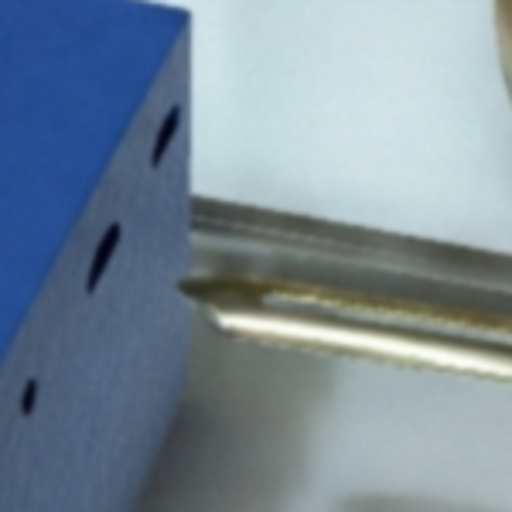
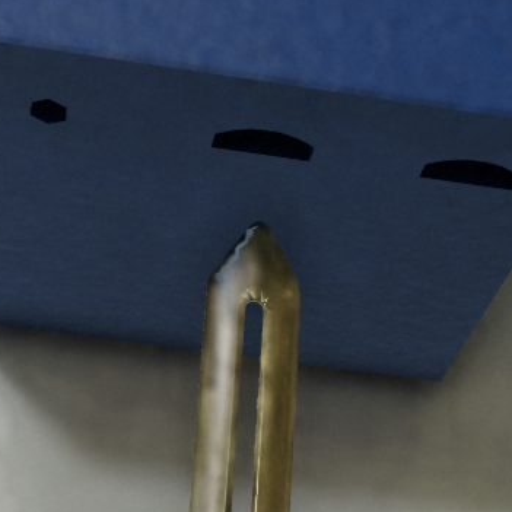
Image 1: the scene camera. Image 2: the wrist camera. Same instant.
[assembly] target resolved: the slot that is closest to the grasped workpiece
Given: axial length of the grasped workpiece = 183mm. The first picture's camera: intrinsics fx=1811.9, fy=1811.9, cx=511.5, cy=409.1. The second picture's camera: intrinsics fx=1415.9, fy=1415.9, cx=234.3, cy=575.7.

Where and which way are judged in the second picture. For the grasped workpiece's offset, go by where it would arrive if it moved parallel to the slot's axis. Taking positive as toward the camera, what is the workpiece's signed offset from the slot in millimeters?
-2.8 mm

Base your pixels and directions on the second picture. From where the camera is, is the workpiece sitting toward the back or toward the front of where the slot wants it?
back
